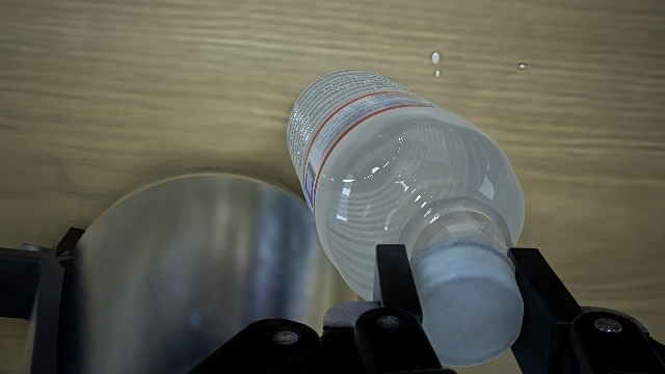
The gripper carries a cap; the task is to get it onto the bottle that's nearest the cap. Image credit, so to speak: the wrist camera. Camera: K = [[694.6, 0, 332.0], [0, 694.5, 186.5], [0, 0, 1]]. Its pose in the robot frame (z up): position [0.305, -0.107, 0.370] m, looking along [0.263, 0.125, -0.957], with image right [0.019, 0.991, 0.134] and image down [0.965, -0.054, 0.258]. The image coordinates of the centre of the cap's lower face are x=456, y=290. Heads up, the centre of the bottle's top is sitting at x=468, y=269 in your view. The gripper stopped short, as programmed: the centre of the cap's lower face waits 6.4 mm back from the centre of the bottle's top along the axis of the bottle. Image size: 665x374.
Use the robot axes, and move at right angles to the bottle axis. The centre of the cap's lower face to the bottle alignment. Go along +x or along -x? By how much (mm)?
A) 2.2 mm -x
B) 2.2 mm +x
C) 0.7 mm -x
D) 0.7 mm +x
A

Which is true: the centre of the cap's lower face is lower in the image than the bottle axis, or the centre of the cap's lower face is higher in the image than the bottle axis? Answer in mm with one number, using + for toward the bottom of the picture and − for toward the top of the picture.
2.3

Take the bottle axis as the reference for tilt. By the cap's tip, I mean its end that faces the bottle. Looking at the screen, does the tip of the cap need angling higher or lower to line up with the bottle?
Lower

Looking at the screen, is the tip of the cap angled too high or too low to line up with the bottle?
Too high

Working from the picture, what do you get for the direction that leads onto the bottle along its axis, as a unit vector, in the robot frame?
[0.00, 0.00, -1.00]

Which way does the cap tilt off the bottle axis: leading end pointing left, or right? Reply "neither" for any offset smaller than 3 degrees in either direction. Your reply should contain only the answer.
Right

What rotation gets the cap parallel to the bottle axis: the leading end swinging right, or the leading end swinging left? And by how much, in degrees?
Left, 7 degrees

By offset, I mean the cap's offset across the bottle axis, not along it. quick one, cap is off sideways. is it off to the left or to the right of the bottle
to the left

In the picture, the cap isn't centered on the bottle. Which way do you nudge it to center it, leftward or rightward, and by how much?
Rightward, 5.0 mm

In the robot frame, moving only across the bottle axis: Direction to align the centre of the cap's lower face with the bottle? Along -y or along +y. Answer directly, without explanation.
+y
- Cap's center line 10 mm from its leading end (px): x=464, y=317
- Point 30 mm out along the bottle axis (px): x=516, y=324
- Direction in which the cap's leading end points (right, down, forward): [0.00, -0.47, 0.88]
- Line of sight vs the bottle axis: 29 degrees
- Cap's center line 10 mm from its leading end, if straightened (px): x=470, y=308
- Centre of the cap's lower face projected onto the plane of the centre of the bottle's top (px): x=448, y=279
